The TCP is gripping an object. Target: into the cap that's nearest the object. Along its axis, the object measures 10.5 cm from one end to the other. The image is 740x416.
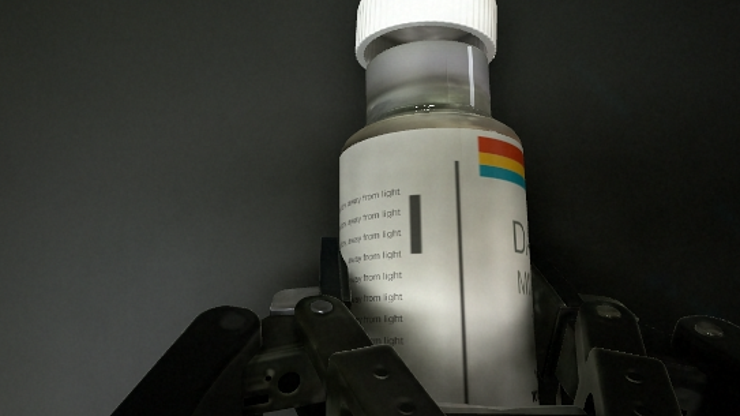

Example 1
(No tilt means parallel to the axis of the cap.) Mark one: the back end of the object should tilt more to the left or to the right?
left
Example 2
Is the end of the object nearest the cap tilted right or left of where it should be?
left
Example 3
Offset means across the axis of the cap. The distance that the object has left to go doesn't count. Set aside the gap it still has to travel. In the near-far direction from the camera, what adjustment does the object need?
Move it nearer the camera.
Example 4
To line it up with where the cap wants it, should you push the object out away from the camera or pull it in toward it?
Pull in
